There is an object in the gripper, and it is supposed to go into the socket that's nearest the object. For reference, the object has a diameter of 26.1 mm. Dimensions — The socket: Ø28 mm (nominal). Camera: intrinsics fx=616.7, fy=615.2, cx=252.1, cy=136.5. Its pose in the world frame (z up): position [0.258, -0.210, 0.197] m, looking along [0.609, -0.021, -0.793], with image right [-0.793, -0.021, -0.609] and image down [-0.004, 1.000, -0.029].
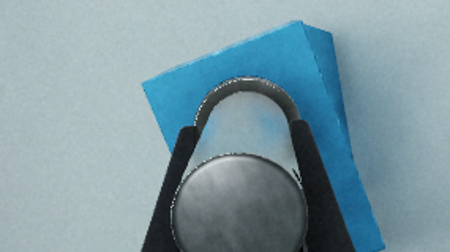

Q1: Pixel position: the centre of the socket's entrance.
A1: [247, 128]
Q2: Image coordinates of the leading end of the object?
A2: [247, 129]
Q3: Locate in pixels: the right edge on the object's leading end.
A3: [301, 129]
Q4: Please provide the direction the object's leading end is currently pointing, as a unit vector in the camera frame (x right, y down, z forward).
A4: [0.01, -0.21, 0.98]
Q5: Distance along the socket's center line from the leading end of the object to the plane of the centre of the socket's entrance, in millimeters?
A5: Hard to tell when looking along the axis: about 0 to 17 mm. A side view would help.
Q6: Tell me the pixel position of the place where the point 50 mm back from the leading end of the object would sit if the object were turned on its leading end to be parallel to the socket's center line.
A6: [240, 182]
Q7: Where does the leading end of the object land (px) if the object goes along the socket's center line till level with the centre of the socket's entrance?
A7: [248, 121]
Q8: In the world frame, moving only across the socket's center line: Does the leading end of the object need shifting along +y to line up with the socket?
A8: Yes
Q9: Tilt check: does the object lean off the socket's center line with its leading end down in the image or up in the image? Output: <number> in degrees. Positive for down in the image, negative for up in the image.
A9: -1
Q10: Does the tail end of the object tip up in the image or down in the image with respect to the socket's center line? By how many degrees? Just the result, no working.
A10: Down, 1 degree
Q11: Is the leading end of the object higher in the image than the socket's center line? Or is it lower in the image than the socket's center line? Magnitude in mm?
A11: Higher, 2 mm
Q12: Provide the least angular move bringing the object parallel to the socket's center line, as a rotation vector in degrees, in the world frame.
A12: [1, 0, 1]
